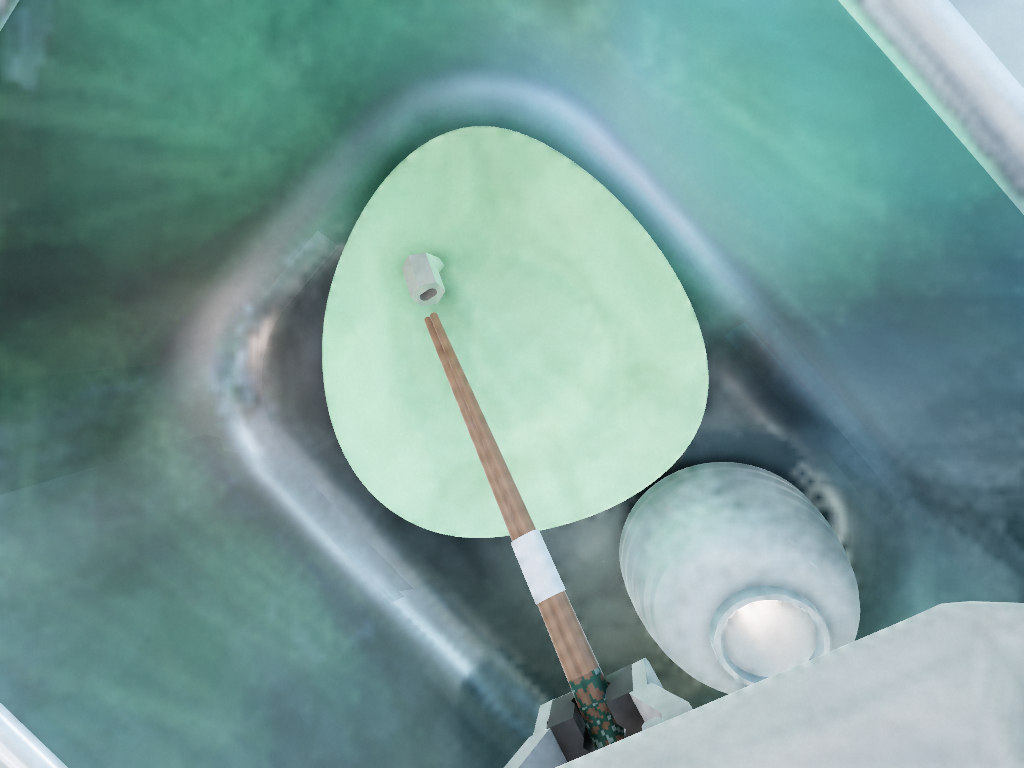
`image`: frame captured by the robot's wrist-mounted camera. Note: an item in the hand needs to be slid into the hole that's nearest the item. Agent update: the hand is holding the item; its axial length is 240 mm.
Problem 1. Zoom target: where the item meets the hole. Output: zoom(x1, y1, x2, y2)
zoom(370, 240, 490, 360)
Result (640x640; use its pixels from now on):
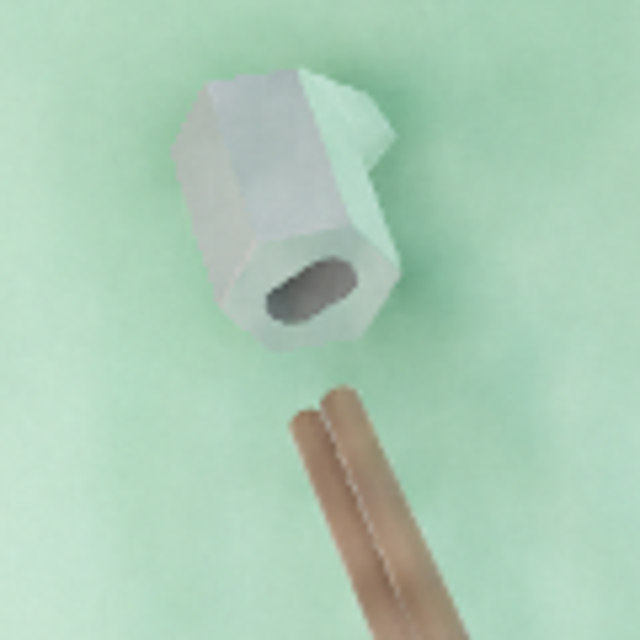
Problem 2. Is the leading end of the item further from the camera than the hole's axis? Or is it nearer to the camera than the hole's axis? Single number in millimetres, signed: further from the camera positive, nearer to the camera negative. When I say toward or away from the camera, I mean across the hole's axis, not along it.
-3
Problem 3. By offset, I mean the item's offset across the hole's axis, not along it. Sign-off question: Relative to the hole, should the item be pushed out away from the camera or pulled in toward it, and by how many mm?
Out away from the camera, 3 mm
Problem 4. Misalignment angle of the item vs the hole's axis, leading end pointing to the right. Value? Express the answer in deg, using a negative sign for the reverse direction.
-4
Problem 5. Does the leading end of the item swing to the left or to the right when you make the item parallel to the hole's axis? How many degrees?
4° right
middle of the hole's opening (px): (311, 291)
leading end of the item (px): (322, 408)
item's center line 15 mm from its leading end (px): (372, 524)
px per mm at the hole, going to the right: 10.0
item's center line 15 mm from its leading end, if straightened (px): (361, 528)
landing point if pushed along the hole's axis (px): (279, 276)
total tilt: 4°
